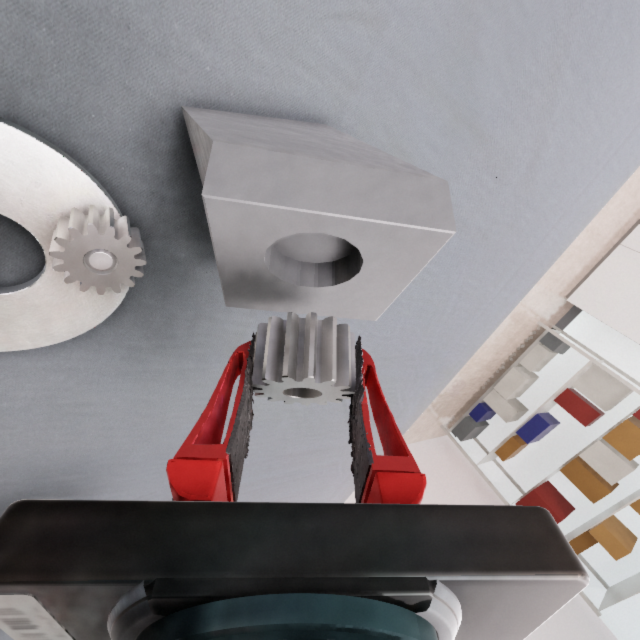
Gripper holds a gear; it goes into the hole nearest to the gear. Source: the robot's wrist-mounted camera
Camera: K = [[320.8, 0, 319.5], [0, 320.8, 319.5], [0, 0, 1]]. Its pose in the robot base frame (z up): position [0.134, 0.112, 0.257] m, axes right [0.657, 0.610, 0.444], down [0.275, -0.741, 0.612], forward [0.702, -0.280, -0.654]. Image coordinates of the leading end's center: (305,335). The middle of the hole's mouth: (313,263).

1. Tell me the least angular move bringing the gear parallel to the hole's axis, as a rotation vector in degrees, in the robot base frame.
[3, 3, 2]
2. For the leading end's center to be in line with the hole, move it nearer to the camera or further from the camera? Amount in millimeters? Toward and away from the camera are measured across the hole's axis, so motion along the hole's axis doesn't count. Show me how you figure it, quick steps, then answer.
Leading end at (305,335), hole at (313,263)
Gap along the axis ≈ 34.7 mm
Pushed straight in, it lands at (308,266)
Its miss has a component of 2.9 px further from the camera
Scale that way ≈ 1.15 px/mm
Offset = 2.9 / 1.15 = 2.5 mm
Answer: nearer, 2.5 mm
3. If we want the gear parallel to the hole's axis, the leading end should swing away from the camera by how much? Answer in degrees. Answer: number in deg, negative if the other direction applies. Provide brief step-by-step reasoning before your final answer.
Leading end at (305,335)
20 mm back along its center line: (303,379)
If it were straight, that would be at (303,381)
The difference has a component of 0.9 px nearer to the camera
At about 0.52 px/mm, that's 0.9 / 0.52 = 1.7 mm
Its back end leans asin(1.7 / 20) = 5° that way, so its leading end points further from the camera
Answer: -5
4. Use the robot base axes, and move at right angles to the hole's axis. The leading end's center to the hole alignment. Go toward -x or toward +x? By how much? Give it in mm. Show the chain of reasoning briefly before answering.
Move to the right ≈ 2.3 mm, along [0.69, 0.57, 0.45]
Move further from the camera ≈ -2.5 mm, along [0.72, -0.57, -0.39]
x: 2.3 × 0.69 + -2.5 × 0.72 = -0.2 mm
Answer: -x, 0.2 mm
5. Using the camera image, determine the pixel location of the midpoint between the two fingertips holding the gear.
(303,352)
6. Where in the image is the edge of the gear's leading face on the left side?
(256,332)
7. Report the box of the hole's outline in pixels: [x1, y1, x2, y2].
[264, 232, 362, 287]
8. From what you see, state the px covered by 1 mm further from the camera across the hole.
1.2
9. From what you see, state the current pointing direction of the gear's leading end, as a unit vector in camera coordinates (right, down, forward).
[0.03, -0.88, 0.47]
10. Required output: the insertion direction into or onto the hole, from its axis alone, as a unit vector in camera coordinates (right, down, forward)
[0.03, -0.92, 0.39]
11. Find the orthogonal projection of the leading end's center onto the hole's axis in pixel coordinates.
(310,333)
